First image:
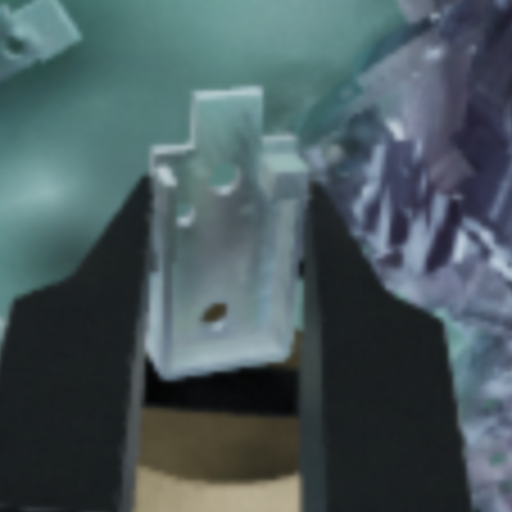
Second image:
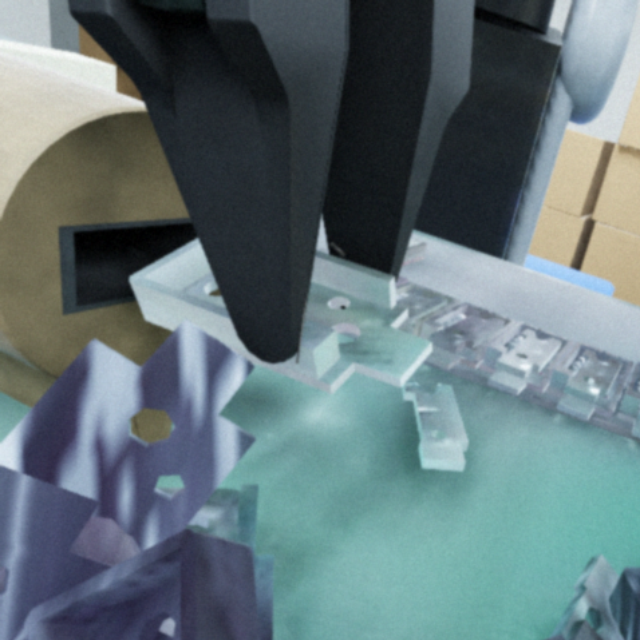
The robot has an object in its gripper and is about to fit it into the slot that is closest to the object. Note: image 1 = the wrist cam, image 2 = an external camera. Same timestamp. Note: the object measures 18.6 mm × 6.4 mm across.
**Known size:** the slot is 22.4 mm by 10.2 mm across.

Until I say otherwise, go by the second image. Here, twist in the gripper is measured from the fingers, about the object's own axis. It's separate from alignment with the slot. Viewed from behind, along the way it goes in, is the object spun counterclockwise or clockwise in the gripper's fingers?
counterclockwise
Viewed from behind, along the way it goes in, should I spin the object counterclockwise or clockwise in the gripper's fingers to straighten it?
clockwise
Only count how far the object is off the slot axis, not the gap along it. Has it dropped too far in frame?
No
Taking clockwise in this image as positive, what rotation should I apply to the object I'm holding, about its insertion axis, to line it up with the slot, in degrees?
+20°
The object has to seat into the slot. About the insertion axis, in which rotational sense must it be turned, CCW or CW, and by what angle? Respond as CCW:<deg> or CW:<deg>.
CW:20
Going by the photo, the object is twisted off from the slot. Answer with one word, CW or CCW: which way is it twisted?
CCW
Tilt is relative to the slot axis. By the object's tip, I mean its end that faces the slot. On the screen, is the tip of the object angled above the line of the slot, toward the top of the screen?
No
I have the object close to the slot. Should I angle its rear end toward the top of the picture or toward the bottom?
Bottom
